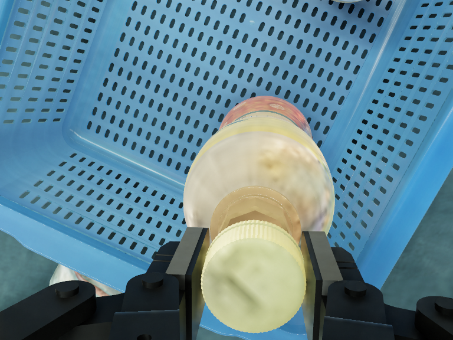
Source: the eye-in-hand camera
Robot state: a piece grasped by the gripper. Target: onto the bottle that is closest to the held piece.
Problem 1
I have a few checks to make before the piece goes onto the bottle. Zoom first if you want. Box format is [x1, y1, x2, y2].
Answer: [160, 170, 330, 340]
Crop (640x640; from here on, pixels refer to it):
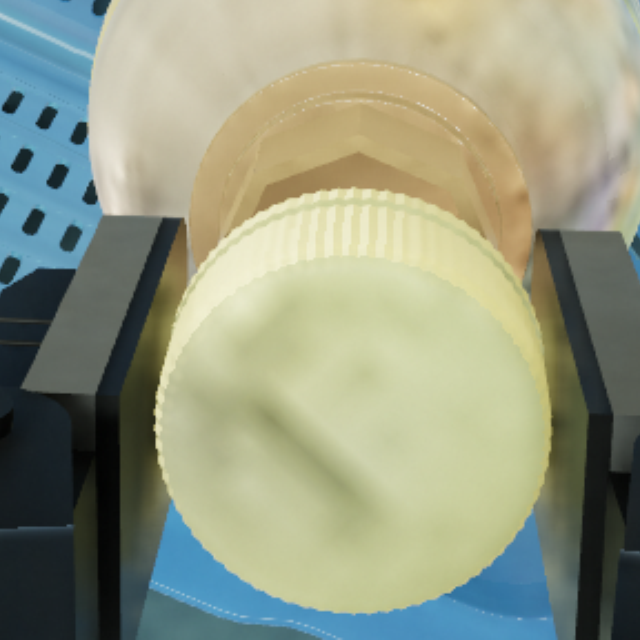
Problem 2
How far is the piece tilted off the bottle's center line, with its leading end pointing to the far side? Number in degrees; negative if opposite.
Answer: 1
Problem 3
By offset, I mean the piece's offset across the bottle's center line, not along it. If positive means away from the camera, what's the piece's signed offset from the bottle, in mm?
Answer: +3.8 mm
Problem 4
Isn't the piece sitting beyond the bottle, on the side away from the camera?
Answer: Yes
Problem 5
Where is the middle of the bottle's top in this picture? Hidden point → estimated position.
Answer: [354, 275]
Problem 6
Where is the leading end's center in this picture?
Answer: [355, 365]
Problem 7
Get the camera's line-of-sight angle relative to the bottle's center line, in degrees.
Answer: 21 deg
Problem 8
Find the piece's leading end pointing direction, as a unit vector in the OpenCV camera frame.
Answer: [0.07, -0.20, 0.98]
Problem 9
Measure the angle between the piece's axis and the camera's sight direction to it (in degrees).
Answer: 23 deg
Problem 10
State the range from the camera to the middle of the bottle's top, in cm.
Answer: 16.0 cm
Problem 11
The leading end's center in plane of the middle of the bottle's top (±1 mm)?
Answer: no
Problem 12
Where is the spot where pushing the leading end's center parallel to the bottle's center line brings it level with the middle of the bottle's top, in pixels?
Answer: [358, 317]
